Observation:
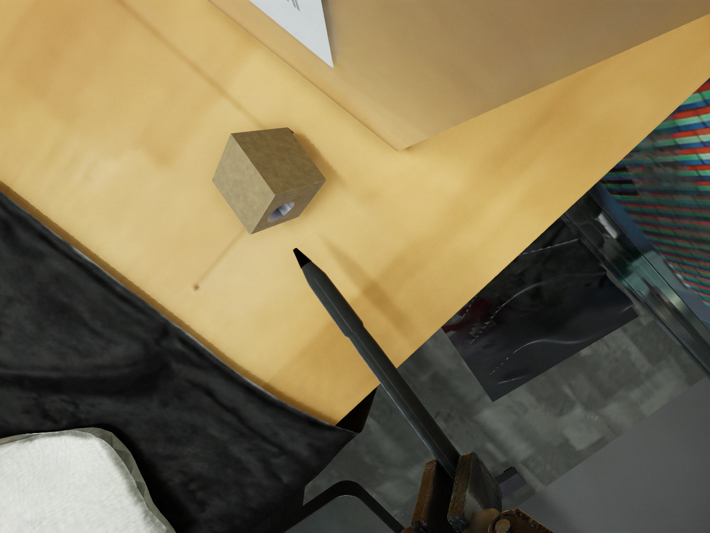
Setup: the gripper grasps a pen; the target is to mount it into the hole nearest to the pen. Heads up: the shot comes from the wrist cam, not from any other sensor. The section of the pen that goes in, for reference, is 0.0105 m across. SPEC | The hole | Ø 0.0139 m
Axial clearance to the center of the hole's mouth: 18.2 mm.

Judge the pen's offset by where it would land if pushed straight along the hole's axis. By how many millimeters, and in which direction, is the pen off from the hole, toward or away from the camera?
2.6 mm away from the camera
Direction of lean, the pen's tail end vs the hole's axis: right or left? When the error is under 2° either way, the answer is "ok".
ok
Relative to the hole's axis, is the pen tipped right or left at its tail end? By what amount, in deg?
1° right
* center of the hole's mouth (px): (281, 211)
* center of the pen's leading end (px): (294, 249)
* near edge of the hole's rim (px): (278, 207)
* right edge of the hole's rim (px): (292, 203)
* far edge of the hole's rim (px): (283, 215)
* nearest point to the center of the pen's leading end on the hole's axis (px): (302, 242)
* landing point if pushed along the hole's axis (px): (273, 219)
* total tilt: 1°
